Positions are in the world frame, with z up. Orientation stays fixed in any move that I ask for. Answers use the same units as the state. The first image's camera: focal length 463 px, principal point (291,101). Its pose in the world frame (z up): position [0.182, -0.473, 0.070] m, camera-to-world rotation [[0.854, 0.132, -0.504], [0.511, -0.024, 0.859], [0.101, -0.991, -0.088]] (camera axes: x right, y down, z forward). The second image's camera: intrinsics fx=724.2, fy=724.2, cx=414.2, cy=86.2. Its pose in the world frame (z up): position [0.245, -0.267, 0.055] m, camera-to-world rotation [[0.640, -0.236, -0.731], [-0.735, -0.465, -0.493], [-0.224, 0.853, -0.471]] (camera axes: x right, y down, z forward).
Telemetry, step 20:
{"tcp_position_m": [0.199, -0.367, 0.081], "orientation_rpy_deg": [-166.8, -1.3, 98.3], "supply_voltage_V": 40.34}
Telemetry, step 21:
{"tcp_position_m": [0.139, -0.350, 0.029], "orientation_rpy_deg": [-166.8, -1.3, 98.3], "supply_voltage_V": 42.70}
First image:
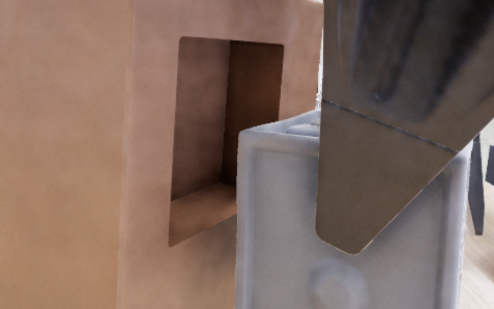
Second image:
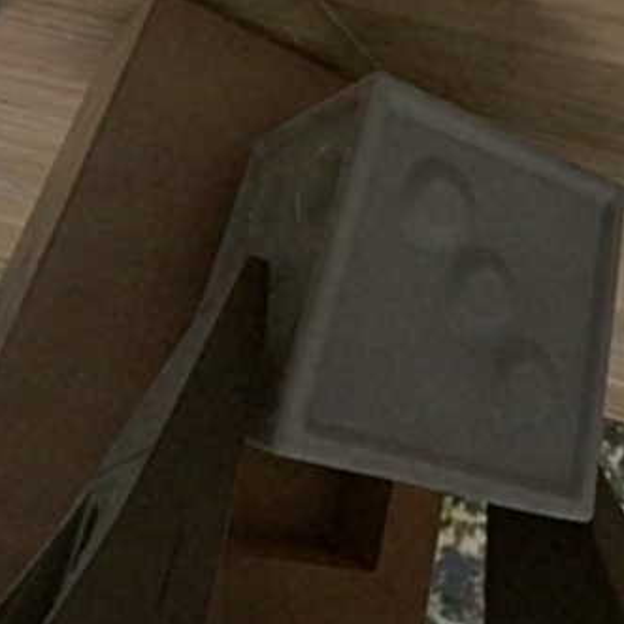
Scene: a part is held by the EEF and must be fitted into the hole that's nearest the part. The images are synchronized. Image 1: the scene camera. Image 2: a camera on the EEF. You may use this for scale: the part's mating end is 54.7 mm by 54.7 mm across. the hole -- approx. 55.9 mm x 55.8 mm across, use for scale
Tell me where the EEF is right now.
[0.139, -0.350, 0.029]

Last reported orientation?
[-166.8, -1.3, 98.3]

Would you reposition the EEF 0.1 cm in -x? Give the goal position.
[0.138, -0.350, 0.029]

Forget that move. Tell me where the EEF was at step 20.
[0.199, -0.367, 0.081]

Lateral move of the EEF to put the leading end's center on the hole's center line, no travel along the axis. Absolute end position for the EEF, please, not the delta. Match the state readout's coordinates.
[0.139, -0.357, 0.051]
